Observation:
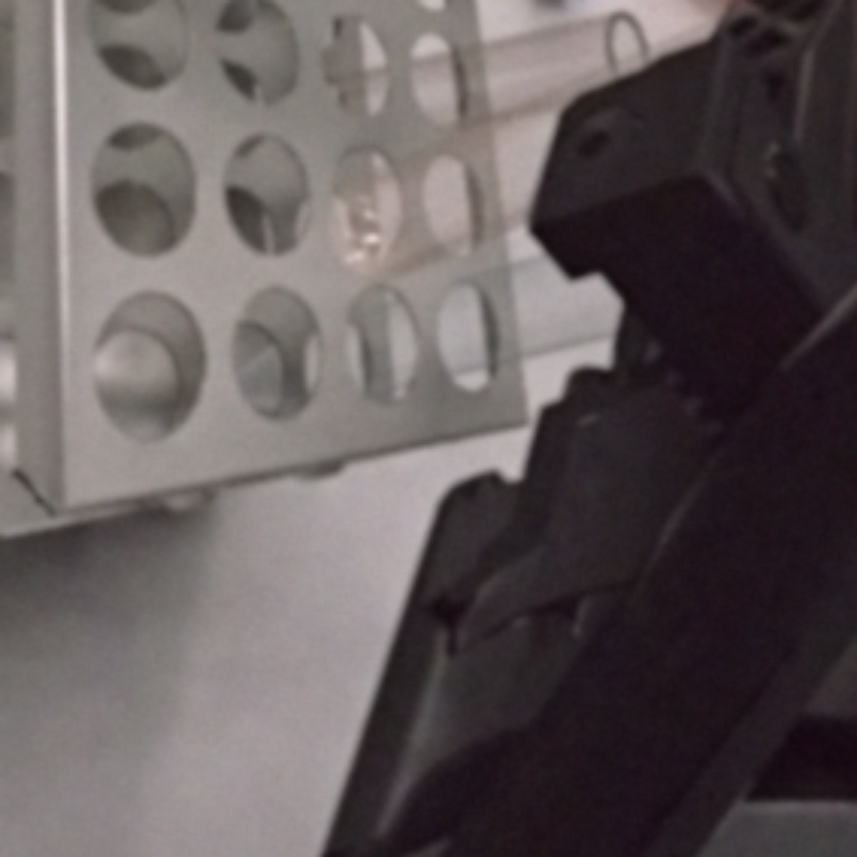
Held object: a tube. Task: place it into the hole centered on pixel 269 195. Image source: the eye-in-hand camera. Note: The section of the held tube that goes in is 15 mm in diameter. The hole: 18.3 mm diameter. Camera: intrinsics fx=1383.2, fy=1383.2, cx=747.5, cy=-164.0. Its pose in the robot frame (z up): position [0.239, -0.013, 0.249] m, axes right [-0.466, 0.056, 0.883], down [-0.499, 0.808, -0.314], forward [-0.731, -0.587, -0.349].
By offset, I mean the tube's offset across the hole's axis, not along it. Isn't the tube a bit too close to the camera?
Yes

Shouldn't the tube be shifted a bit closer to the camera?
No

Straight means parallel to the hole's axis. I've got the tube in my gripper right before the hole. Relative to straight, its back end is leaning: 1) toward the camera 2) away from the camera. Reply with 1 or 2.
2

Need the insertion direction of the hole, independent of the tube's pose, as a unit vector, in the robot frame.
[0.00, 0.00, -1.00]

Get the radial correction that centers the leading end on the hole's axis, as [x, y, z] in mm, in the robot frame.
[-0.9, -11.3, 0.0]

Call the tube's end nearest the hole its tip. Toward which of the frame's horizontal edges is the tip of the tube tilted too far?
Toward the bottom edge

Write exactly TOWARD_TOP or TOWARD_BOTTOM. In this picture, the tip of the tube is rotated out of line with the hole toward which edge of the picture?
TOWARD_BOTTOM

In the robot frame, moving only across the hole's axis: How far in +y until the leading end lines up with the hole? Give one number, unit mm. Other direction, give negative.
-11.3

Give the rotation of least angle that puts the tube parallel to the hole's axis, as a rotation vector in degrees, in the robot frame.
[-7, -1, 0]

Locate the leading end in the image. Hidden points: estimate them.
(343, 241)

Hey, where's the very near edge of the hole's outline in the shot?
(225, 206)

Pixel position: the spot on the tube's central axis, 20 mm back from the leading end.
(454, 193)

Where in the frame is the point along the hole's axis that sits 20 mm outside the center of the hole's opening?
(371, 165)

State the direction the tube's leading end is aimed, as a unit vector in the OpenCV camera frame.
[-0.86, 0.42, 0.28]

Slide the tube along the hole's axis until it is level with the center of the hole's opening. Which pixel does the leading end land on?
(253, 266)
